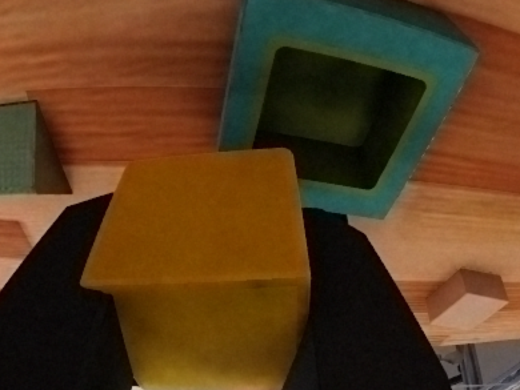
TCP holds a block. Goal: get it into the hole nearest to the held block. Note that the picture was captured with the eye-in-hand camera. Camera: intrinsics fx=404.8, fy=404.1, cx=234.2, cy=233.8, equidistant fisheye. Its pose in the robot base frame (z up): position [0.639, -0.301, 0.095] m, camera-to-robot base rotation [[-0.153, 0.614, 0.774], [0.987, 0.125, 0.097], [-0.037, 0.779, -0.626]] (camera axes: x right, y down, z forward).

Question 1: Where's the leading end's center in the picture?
(217, 217)
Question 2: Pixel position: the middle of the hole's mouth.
(333, 127)
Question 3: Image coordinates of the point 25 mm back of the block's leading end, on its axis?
(207, 327)
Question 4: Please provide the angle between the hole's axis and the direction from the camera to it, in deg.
37°
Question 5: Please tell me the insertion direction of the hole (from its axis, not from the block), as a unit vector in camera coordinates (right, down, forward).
[0.04, -0.78, 0.63]
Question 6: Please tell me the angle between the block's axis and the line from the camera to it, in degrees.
40°
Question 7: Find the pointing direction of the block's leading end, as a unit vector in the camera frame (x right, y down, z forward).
[0.03, -0.68, 0.73]
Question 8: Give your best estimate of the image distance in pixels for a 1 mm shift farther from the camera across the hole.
3.6
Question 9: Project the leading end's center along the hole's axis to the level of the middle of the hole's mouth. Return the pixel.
(224, 143)
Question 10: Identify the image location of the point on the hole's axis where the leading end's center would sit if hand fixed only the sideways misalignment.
(350, 200)
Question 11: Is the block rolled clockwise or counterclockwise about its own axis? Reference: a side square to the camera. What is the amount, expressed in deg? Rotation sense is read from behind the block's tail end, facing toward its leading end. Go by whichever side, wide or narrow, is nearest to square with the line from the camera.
Counterclockwise, 12°
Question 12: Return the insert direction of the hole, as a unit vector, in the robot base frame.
[0.00, 0.00, -1.00]
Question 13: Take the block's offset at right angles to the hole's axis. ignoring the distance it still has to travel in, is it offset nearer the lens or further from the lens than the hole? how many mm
further from the lens, 2.6 mm
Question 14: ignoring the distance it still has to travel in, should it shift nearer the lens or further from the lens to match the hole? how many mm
nearer the lens, 2.6 mm
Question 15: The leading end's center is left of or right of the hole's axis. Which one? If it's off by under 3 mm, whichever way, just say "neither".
Left
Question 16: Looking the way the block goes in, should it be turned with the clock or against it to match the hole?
With it
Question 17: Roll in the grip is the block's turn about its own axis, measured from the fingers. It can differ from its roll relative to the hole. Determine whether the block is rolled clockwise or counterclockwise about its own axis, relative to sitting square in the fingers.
Counterclockwise
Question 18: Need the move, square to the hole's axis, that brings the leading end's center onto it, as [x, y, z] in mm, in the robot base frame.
[-9.4, 23.2, 0.0]
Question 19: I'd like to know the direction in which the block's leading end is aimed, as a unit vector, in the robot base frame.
[0.15, 0.02, -0.99]
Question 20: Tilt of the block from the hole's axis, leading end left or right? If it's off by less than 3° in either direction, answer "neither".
neither
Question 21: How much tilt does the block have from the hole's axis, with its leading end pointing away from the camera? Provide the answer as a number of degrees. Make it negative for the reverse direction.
8
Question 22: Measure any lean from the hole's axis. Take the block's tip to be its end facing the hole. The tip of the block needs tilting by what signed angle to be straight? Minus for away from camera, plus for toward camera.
+8°
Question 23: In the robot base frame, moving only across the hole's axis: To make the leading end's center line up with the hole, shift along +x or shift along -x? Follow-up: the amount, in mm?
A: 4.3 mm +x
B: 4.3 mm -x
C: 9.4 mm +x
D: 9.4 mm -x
D
